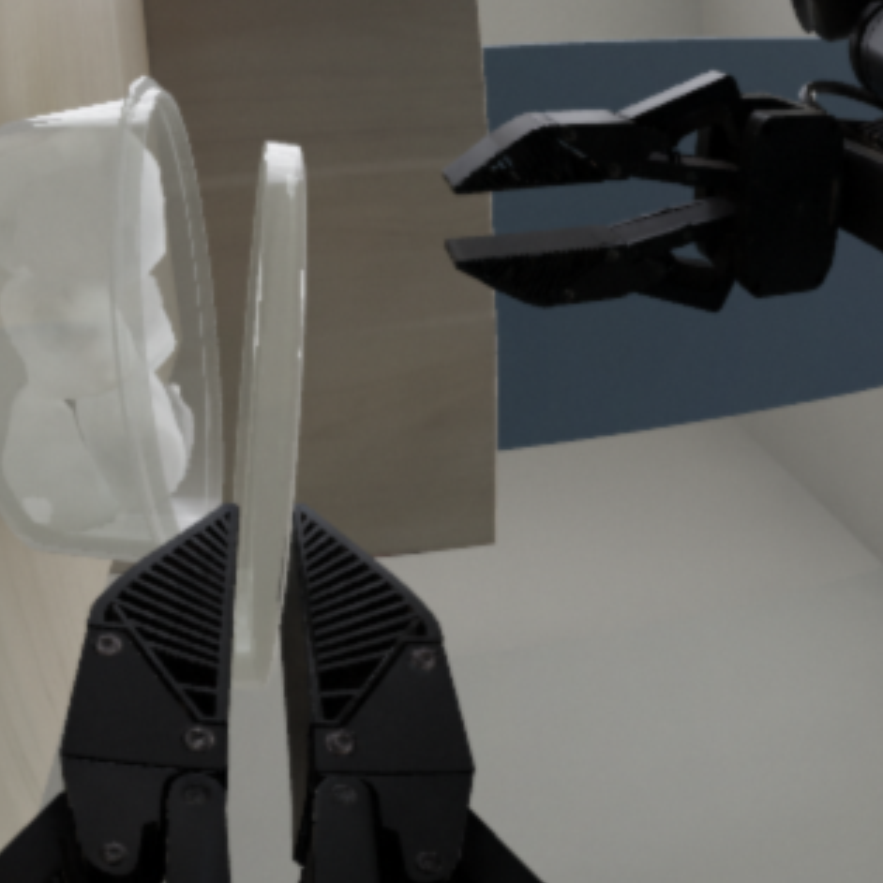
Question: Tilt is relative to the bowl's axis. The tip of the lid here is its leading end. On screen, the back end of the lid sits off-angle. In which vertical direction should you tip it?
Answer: Up
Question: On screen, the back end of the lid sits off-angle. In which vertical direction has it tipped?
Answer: Down
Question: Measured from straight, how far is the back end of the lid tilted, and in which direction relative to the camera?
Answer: 6°, away from the camera
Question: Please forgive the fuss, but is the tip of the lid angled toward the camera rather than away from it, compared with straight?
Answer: Yes
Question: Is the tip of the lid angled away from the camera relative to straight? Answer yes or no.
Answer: no
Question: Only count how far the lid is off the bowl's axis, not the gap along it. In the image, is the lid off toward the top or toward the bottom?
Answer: Bottom
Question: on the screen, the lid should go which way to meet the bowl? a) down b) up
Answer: b
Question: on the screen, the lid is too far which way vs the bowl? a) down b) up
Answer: a
